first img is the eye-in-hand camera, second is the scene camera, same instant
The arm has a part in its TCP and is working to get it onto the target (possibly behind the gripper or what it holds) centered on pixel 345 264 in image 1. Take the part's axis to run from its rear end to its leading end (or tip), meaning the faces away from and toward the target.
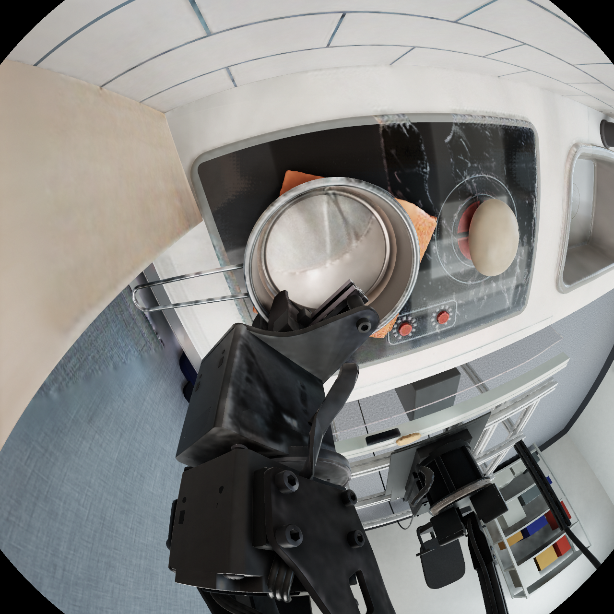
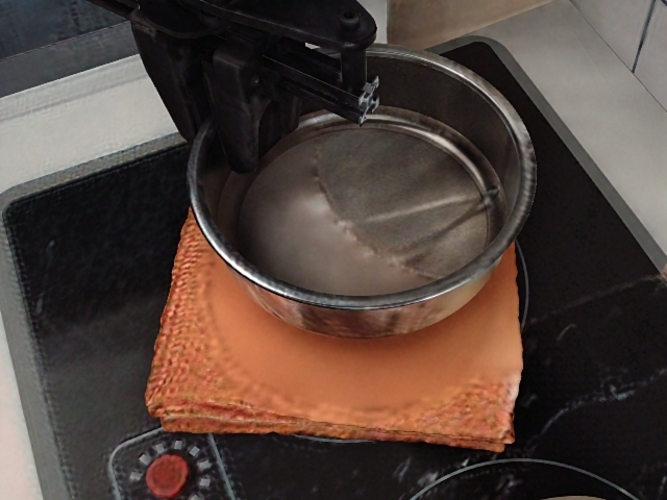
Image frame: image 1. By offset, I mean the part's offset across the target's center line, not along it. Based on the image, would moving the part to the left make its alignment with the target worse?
Yes

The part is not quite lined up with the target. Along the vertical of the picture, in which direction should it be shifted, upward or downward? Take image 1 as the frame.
Downward

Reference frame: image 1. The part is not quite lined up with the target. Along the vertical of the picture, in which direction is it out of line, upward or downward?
Upward

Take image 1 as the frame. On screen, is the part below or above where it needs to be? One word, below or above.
above
